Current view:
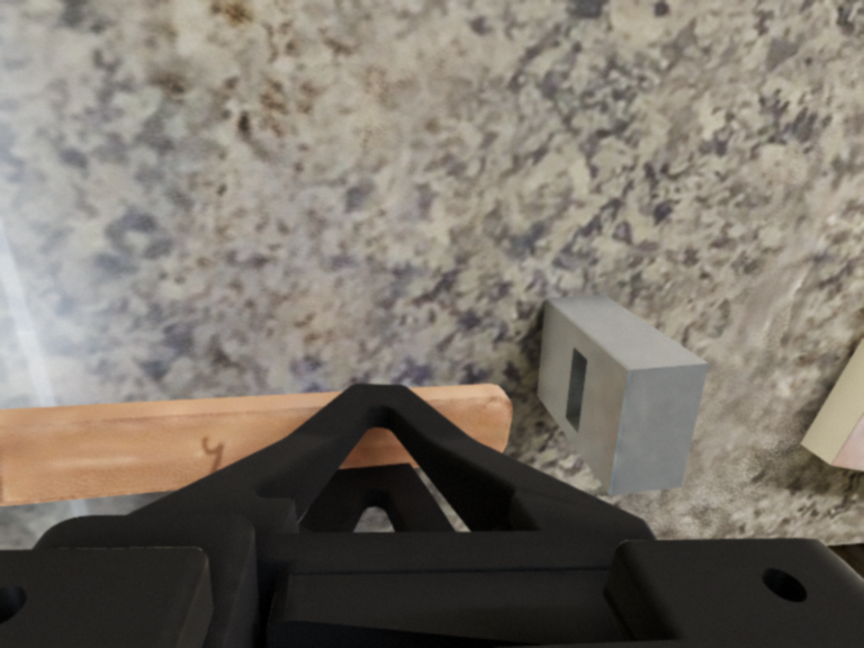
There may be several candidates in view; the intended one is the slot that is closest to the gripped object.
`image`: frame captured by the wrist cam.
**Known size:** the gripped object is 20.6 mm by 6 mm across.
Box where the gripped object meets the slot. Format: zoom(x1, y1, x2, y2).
zoom(300, 190, 680, 570)
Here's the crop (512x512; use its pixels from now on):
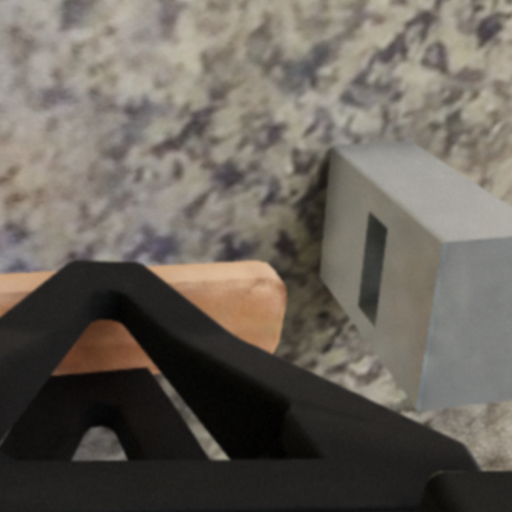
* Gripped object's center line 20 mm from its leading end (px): (181, 318)
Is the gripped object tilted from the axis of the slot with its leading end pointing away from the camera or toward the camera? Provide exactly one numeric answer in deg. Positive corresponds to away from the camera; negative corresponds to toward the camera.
6
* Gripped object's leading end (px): (277, 311)
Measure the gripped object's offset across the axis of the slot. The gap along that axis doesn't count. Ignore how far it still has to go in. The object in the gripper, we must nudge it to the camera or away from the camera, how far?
Away from the camera, 3.1 mm.
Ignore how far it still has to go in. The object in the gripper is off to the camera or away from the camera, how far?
To the camera, 3.1 mm.
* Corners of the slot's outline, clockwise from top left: (368, 210), (387, 228), (375, 327), (358, 306)
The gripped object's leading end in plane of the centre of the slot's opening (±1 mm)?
No
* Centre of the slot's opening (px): (372, 269)
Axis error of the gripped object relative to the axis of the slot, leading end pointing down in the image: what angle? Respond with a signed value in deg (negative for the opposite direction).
1
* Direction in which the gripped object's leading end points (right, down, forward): [0.96, -0.02, 0.26]
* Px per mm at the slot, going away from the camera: 2.0
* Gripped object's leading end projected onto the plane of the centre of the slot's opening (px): (382, 301)
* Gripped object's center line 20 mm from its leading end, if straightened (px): (178, 320)
